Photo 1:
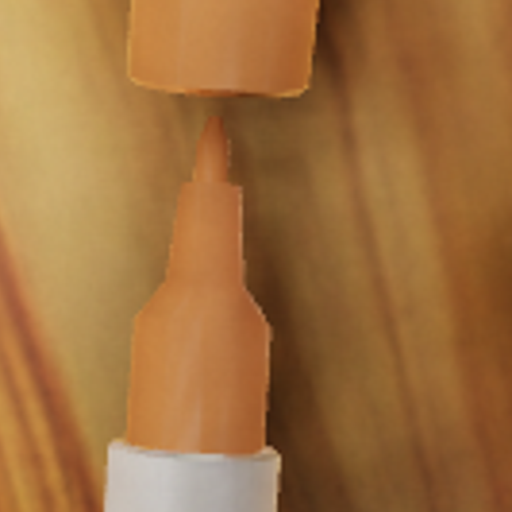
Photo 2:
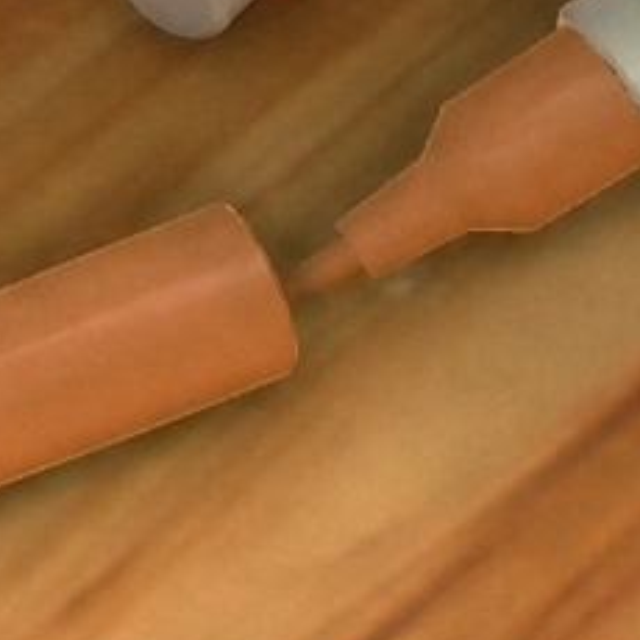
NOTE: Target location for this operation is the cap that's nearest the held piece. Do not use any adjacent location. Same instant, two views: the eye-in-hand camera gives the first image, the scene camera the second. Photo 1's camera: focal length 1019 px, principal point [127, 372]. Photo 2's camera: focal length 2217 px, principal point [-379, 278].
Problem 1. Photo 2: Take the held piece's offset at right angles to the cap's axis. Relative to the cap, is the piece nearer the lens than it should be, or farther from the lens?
Farther

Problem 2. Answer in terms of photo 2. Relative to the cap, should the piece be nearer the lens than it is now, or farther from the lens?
Nearer

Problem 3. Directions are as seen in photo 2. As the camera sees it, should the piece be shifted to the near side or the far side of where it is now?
the near side

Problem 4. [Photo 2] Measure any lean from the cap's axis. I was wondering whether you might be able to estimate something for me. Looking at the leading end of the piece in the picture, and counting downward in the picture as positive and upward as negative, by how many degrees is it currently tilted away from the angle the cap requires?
+11°

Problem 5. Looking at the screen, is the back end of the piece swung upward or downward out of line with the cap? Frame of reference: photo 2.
upward

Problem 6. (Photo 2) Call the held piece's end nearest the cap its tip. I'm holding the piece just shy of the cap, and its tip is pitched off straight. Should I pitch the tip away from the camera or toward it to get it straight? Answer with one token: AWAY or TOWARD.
TOWARD

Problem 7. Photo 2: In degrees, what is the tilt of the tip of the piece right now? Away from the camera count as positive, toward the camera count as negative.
+16°

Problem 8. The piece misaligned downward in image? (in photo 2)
Yes

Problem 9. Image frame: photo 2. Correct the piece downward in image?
No

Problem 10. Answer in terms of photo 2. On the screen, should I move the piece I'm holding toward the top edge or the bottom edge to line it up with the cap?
top
